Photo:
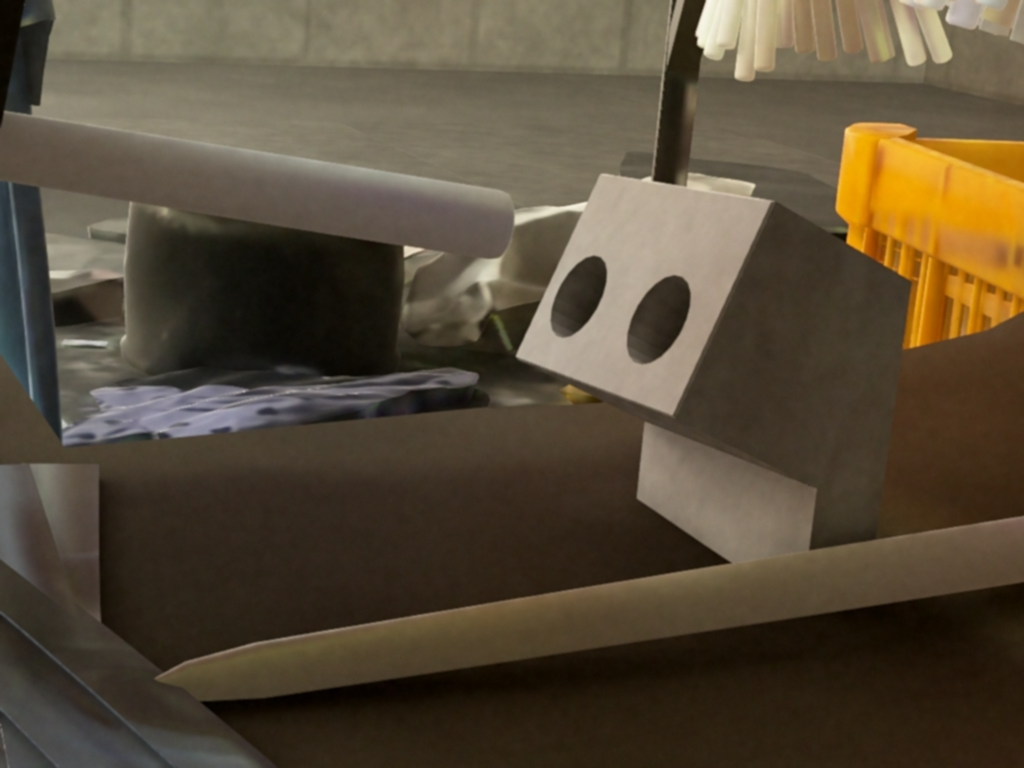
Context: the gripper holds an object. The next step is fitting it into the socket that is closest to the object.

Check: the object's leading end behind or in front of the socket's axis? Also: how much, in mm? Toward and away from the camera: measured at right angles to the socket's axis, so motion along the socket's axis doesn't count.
1.3 mm behind
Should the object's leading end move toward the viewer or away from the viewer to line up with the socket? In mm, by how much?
1.3 mm toward
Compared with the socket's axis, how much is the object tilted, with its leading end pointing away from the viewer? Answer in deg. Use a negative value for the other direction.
-8
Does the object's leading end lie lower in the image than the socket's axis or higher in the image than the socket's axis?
higher
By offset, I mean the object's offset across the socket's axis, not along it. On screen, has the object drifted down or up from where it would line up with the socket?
Up
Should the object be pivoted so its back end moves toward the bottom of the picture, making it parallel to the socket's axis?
no
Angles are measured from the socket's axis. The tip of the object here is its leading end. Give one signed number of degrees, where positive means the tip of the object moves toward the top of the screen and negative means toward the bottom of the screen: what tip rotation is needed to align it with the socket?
-18
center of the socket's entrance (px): [658, 319]
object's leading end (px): [506, 226]
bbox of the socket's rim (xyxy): [626, 274, 690, 364]
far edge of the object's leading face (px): [498, 220]
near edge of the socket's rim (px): [681, 331]
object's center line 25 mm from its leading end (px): [363, 203]
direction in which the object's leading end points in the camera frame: [0.94, 0.13, 0.30]
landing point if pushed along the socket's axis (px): [659, 308]
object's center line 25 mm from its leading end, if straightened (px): [383, 161]
